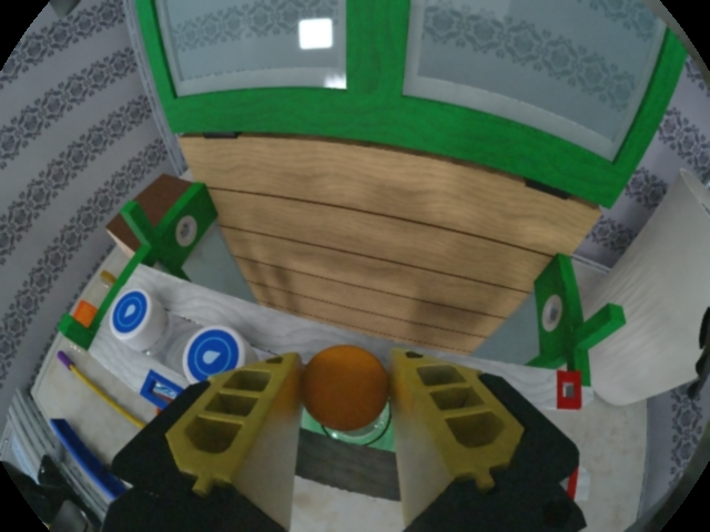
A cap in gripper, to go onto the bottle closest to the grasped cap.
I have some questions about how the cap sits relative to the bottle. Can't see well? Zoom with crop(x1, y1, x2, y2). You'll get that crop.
crop(280, 340, 430, 490)
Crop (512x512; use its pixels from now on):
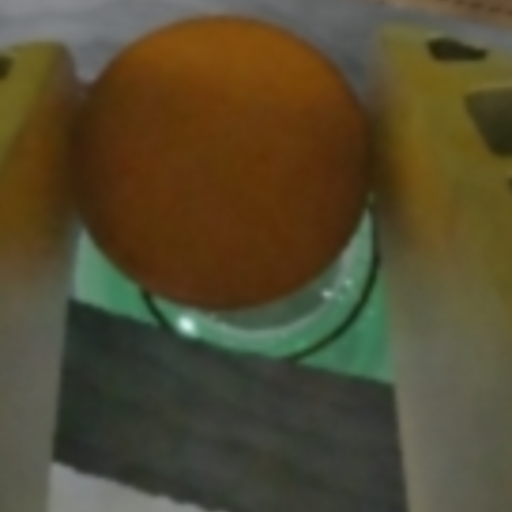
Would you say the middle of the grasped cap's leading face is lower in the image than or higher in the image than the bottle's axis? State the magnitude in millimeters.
Higher, 6 mm
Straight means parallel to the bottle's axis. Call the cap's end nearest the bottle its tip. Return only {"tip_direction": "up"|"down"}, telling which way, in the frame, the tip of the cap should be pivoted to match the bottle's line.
{"tip_direction": "down"}
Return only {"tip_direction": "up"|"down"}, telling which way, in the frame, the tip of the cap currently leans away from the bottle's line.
{"tip_direction": "up"}
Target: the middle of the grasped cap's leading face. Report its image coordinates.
[222, 174]
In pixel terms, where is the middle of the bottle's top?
[256, 233]
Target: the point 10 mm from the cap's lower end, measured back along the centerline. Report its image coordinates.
[221, 162]
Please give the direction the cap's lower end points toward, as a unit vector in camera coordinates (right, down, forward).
[-0.02, 0.55, 0.84]
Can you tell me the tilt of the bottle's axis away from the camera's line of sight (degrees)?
7 degrees
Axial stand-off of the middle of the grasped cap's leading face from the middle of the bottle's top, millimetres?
Unclear when looking along the axis: roughly 0 to 6 mm. A look from the side would settle it.
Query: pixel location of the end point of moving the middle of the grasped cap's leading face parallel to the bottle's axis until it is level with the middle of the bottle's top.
[222, 179]
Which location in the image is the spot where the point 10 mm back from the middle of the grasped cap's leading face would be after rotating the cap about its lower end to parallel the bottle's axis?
[220, 155]
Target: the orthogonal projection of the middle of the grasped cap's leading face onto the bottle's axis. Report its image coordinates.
[256, 229]
